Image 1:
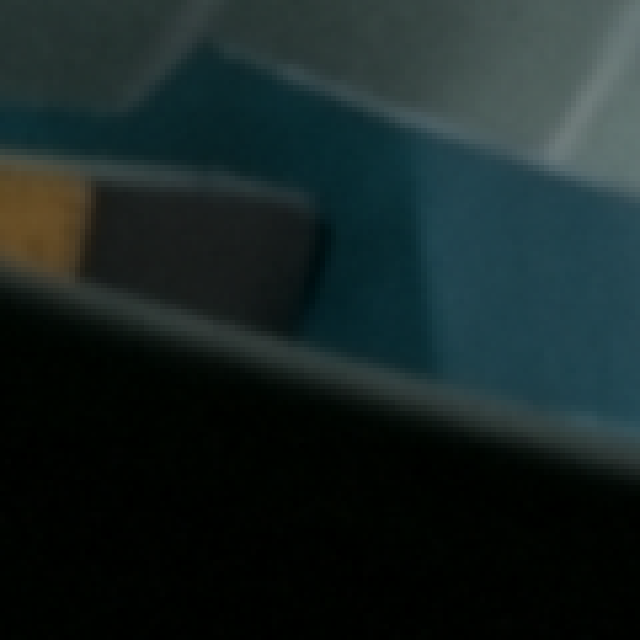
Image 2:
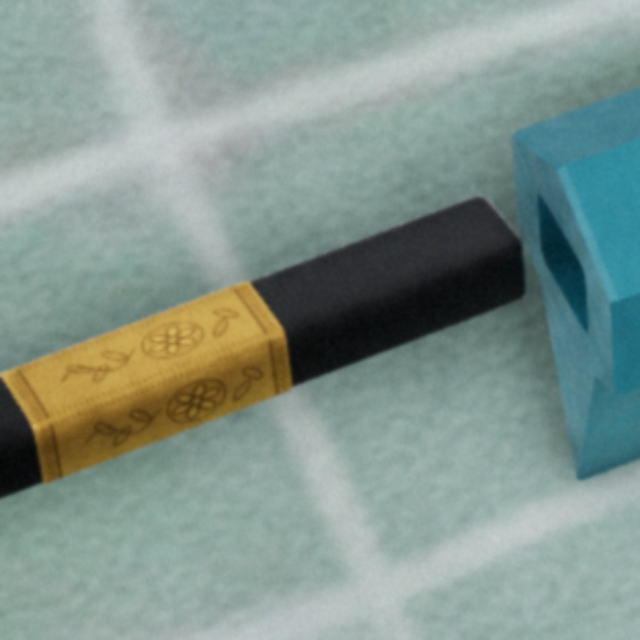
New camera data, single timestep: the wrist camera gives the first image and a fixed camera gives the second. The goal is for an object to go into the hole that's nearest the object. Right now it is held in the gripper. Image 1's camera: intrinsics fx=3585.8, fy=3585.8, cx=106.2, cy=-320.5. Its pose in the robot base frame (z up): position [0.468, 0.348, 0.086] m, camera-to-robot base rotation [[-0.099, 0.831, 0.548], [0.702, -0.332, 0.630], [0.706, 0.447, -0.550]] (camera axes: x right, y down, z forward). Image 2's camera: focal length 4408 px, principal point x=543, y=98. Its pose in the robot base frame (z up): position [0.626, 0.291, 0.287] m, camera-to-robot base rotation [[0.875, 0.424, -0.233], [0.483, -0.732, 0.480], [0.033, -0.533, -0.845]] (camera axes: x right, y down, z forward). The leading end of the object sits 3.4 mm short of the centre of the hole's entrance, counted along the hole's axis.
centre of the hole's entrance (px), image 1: x=223, y=291
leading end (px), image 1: x=244, y=269
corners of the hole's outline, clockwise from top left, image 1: x=184, y=156, x=341, y=223, x=263, y=430, x=108, y=358
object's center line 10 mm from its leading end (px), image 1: x=116, y=263
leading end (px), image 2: x=508, y=243
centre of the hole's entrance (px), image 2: x=563, y=263
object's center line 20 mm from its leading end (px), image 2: x=242, y=345
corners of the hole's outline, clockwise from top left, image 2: x=536, y=187, x=585, y=270, x=589, y=339, x=541, y=257
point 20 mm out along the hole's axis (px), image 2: x=292, y=360
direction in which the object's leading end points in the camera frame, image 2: [0.89, -0.33, 0.32]
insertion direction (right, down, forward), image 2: [0.92, -0.32, 0.24]
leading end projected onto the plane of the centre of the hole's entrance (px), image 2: x=553, y=227
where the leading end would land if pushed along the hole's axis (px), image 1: x=286, y=278
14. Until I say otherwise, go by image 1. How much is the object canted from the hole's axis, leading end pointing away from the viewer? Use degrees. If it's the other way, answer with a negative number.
2
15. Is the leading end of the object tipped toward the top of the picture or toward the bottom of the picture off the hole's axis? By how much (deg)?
5 deg up
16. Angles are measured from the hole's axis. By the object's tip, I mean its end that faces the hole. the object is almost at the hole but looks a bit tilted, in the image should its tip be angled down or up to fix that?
its tip should be angled down.
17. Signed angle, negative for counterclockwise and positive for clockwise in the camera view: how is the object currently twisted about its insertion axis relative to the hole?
-8°
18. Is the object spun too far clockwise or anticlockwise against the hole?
anticlockwise
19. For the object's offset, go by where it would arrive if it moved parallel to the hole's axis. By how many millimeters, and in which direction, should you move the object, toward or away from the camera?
2.5 mm away from the camera
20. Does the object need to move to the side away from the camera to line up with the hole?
Yes
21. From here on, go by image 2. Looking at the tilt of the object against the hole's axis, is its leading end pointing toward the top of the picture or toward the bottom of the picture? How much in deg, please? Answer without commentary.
1 deg up
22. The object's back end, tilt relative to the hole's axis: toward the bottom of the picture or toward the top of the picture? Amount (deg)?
1 deg down
